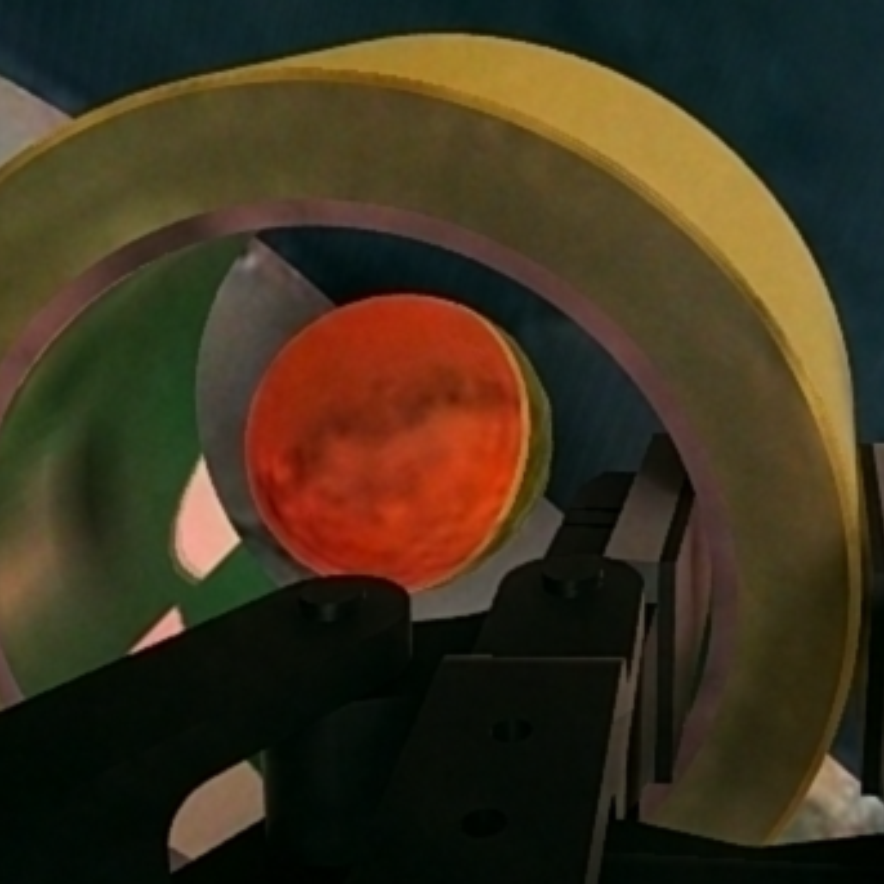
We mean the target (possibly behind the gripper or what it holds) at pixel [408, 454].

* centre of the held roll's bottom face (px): (467, 424)
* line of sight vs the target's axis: 6°
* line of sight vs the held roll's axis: 25°
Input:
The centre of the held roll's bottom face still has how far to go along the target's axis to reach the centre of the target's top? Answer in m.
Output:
Unclear from nearly end-on: roughly 0.010 to 0.033 m. A side view would help.
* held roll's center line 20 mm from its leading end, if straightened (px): (482, 434)
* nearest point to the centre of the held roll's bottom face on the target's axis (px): (417, 469)
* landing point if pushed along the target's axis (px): (453, 414)
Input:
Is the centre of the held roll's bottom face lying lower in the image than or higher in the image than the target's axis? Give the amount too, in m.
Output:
0.006 m higher
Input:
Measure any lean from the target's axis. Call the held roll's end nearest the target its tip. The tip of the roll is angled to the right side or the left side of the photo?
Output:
It is angled to the right side.
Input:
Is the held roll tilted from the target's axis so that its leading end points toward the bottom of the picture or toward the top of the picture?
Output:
up
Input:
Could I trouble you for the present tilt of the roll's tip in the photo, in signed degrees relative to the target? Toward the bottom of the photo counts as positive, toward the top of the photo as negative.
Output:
-16°
